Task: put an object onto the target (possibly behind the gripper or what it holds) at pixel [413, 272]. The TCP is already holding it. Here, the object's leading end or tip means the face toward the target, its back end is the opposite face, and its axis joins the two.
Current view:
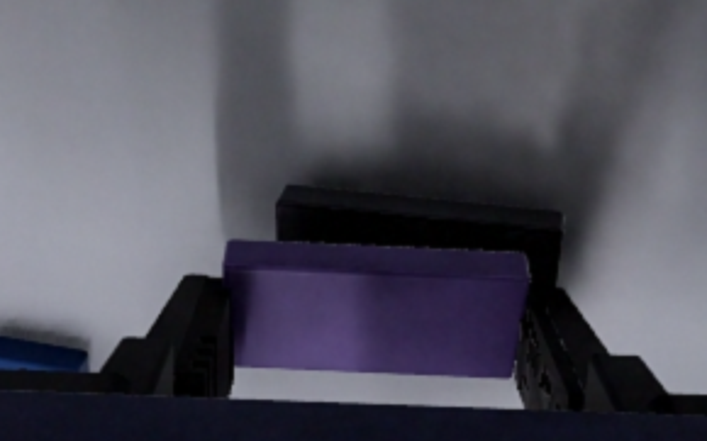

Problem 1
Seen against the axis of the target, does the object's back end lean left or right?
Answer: right
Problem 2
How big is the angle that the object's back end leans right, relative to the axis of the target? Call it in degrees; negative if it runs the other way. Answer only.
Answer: 11
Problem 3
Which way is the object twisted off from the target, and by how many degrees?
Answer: Clockwise, 3°
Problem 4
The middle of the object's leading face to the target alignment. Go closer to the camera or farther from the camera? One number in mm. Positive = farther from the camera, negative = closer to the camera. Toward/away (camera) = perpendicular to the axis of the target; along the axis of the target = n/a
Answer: -1
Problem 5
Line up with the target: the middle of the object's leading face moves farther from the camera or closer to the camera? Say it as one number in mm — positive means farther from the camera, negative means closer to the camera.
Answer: -1
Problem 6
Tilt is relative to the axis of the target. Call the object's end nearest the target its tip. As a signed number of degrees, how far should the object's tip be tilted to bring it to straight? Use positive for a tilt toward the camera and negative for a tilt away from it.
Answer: -4°
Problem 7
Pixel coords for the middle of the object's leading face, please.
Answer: [372, 296]
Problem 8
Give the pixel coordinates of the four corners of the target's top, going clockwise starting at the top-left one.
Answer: [272, 200], [565, 230], [550, 343], [275, 311]
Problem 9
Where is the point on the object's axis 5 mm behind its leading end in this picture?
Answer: [372, 317]
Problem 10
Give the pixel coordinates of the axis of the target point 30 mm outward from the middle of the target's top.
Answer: [380, 391]
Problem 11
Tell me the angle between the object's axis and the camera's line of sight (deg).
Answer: 39°
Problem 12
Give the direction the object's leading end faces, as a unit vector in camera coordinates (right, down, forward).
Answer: [0.02, -0.66, 0.75]
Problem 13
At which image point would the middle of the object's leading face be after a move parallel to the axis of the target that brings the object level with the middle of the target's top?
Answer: [380, 271]
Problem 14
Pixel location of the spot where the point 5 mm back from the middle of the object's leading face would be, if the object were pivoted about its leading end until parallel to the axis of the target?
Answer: [366, 314]
